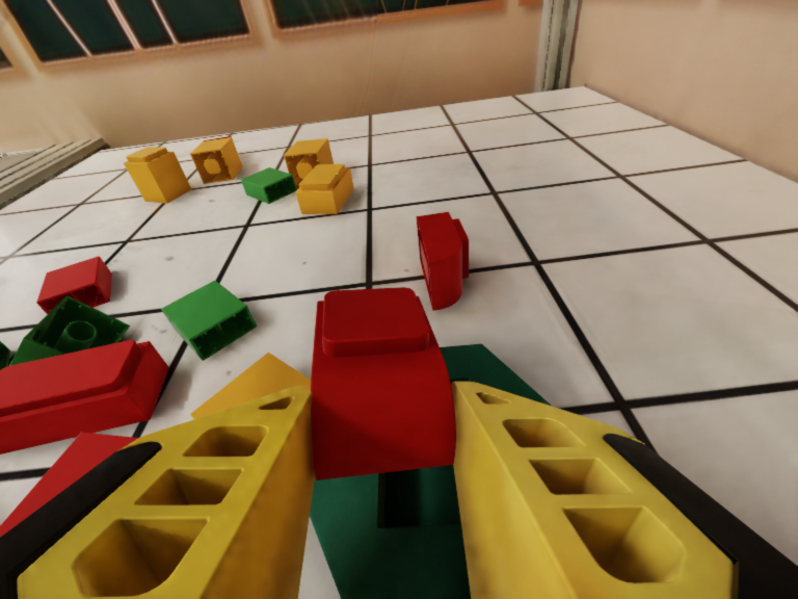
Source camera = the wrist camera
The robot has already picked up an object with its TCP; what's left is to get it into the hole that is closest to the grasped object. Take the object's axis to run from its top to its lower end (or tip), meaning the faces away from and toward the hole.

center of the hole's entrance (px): [430, 442]
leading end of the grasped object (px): [376, 398]
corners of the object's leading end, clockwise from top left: [321, 352], [416, 345], [454, 464], [315, 480]
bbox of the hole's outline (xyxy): [377, 377, 497, 528]
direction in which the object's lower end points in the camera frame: [-0.02, 0.88, 0.48]
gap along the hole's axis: 25.3 mm
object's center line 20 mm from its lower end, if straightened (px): [364, 350]
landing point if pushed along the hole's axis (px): [388, 445]

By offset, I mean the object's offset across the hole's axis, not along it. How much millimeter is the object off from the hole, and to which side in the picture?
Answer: 13.4 mm to the left

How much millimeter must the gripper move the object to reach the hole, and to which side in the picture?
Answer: 13.4 mm to the right

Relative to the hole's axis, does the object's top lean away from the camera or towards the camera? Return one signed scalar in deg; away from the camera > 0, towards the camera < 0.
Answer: 10

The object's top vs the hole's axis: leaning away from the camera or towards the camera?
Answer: away

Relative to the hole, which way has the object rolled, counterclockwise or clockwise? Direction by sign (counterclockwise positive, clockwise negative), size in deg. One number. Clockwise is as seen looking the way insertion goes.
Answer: 8

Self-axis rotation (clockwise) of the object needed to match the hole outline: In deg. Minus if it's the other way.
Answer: 8

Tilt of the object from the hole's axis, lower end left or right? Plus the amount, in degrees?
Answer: left, 9 degrees

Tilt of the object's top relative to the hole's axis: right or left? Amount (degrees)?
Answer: right, 9 degrees

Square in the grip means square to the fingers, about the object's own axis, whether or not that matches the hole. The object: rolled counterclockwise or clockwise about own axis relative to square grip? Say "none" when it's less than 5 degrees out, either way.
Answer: counterclockwise

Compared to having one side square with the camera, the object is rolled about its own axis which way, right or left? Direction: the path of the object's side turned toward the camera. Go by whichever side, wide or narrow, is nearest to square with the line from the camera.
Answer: right
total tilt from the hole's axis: 13 degrees
